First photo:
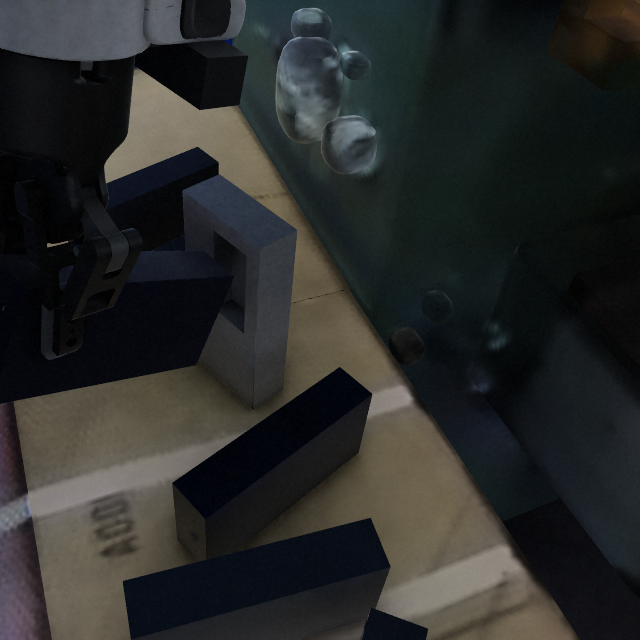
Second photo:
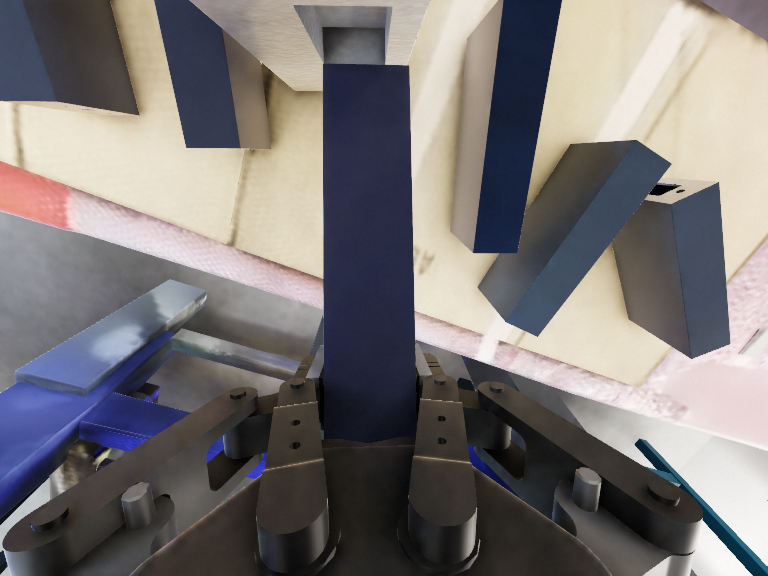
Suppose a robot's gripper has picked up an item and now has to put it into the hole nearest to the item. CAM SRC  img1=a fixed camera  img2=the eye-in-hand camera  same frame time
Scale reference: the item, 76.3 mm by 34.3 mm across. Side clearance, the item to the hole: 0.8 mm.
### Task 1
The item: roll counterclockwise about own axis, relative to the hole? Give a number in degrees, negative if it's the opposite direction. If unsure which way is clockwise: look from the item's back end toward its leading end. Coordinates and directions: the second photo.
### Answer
-1.1
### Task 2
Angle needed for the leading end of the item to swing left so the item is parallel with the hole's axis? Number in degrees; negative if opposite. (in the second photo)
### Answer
0.8
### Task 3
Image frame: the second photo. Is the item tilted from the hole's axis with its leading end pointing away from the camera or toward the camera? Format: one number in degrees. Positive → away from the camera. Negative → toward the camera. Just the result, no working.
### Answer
26.1
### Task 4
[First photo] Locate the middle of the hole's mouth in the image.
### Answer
(229,283)
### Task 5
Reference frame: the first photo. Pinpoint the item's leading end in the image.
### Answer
(199,308)
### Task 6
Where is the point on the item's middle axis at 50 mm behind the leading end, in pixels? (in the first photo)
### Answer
(144,314)
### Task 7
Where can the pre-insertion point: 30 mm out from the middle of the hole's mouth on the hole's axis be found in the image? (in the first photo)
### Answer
(196,301)
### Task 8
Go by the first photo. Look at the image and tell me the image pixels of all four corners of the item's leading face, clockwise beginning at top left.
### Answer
(203,249), (234,276), (196,365), (167,338)
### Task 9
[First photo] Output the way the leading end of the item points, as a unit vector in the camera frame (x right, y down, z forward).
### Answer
[0.59, -0.09, 0.80]
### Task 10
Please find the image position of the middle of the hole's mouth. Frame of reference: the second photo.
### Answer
(350,42)
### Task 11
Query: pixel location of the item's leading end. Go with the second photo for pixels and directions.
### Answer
(366,120)
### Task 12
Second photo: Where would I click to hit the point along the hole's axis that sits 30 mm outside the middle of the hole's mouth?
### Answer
(352,114)
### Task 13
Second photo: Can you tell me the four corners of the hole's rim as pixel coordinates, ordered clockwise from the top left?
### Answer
(292,4), (392,6), (385,65), (323,64)
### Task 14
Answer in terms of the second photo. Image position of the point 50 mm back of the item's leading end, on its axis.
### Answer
(368,216)
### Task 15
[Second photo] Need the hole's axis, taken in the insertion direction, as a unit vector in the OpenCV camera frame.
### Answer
[0.00, -0.92, -0.38]
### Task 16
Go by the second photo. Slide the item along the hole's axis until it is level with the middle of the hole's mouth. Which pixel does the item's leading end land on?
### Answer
(365,42)
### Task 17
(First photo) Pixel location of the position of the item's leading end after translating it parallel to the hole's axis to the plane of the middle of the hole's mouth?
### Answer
(235,288)
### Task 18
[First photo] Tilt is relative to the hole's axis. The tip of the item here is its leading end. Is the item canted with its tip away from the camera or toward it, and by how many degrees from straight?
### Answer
Tip away from the camera, 20.7°
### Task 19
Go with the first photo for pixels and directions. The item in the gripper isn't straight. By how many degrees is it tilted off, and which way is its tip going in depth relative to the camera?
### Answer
20.7°, tip away from the camera
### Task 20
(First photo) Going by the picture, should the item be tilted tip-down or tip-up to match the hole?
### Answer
tip-up
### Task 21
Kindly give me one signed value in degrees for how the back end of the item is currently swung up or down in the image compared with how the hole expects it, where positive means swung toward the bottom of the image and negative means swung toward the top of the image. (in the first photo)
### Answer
-16.3°
